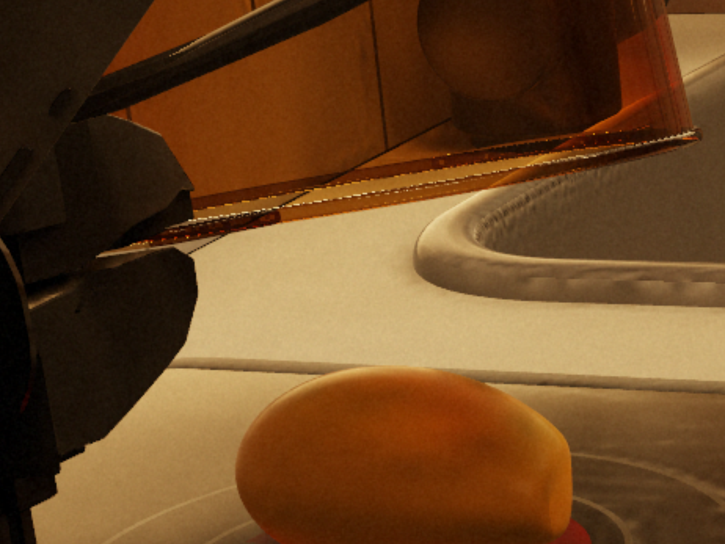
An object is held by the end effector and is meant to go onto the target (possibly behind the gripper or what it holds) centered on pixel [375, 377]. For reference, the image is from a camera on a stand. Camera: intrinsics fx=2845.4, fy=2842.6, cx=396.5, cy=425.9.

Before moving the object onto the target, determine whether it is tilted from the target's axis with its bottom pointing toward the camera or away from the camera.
toward
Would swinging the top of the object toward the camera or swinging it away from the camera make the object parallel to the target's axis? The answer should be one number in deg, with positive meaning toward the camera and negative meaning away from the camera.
11
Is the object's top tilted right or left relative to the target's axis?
left
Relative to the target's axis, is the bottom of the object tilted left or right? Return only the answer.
right
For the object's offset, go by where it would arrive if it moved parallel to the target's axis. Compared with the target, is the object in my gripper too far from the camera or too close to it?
It's too close to the camera.
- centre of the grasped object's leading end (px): [365, 193]
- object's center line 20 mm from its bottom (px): [339, 34]
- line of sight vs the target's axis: 73°
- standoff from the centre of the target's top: 25.0 mm
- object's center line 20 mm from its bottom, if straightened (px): [347, 35]
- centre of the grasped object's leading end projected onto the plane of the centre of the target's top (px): [387, 384]
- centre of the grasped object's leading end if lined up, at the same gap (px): [353, 188]
